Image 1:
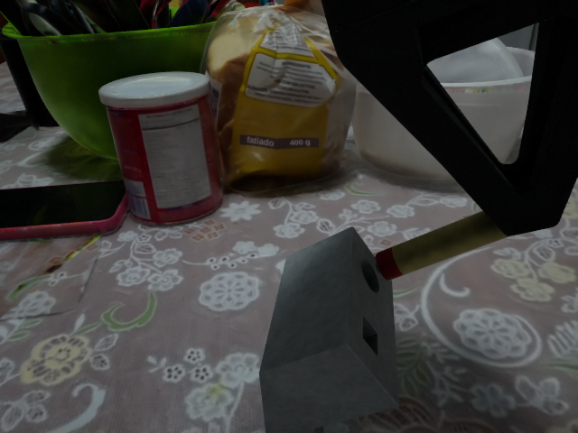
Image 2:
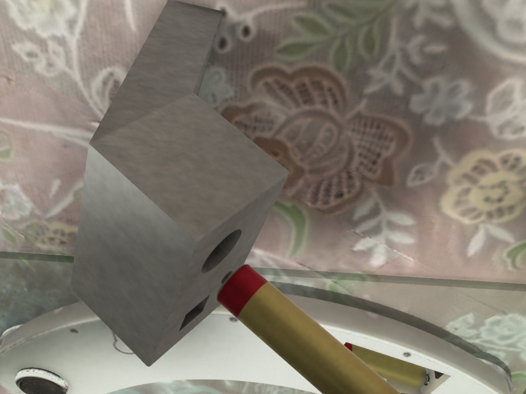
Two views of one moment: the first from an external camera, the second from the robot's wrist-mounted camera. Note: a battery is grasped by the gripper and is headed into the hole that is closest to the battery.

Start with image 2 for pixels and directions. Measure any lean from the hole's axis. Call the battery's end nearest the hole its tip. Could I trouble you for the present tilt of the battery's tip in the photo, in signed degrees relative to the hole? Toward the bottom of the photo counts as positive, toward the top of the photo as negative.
+2°
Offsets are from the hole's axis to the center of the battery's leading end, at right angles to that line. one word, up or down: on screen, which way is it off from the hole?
down
